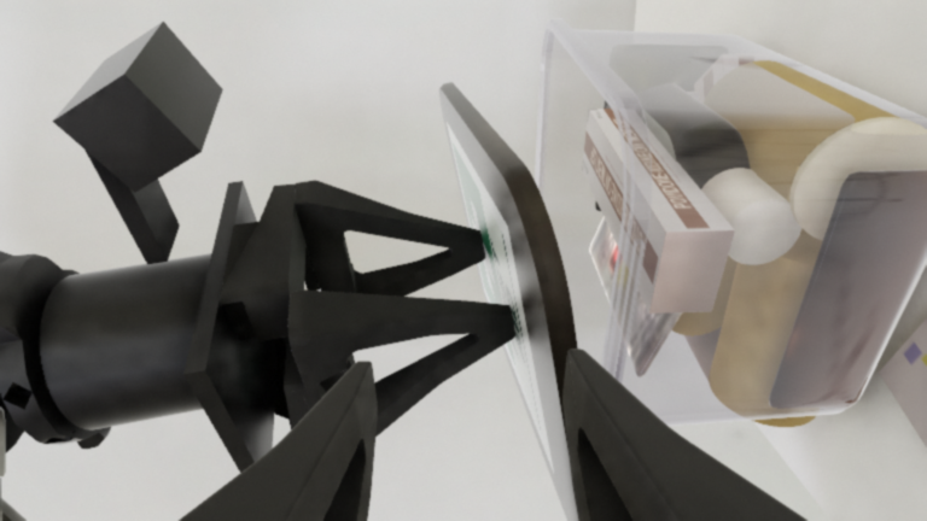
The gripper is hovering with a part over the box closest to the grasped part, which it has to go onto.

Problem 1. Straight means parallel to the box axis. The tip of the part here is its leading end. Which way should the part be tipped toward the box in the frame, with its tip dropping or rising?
dropping
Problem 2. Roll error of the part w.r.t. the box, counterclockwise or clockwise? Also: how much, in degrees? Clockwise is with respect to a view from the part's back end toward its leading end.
counterclockwise, 5 deg
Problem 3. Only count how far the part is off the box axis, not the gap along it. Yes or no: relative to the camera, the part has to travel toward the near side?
No
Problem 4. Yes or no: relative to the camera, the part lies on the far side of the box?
No
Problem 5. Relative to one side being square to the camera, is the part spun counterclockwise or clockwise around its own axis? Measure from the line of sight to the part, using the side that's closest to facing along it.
clockwise
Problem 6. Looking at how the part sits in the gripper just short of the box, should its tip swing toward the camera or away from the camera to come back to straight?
Its tip should swing 4° toward the camera.
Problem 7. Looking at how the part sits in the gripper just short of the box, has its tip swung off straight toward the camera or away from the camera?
Its tip has swung 4° away from the camera.
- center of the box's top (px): (560, 202)
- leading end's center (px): (508, 269)
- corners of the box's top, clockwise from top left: (542, 9), (641, 124), (587, 481), (531, 230)
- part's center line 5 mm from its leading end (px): (496, 272)
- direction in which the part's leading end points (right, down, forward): [0.97, -0.25, 0.04]
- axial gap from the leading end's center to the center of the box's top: 24 mm
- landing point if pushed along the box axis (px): (567, 268)
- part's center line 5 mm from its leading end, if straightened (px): (496, 269)
